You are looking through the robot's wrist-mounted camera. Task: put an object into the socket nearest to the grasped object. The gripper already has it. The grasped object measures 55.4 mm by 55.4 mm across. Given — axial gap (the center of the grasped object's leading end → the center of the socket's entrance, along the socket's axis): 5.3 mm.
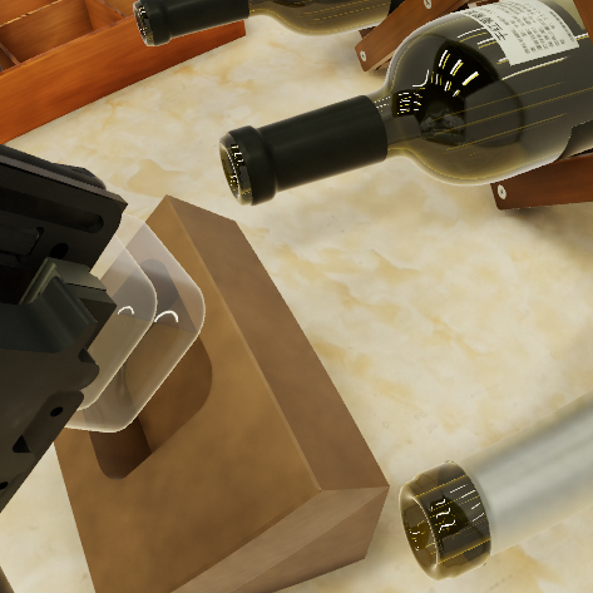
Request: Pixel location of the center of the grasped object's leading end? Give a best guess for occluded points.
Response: [130, 324]
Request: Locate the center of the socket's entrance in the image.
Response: [132, 369]
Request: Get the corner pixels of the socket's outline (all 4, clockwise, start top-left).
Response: [154, 244], [223, 387], [107, 492], [64, 354]
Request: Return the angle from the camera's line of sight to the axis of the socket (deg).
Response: 52
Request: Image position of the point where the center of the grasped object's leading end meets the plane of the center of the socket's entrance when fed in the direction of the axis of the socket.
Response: [143, 327]
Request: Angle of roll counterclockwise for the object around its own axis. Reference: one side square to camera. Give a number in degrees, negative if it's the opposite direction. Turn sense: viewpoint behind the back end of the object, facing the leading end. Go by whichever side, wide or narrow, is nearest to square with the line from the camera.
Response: -31
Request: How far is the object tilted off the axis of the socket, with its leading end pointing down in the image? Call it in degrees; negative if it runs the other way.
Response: 1
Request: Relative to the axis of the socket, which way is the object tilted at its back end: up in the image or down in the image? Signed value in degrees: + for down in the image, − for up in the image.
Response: -1
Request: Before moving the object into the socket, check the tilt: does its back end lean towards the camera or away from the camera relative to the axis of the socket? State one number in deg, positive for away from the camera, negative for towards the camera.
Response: -3
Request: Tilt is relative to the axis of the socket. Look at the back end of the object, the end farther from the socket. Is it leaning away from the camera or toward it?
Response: Toward it
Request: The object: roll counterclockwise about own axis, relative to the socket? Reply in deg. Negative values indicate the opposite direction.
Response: 10
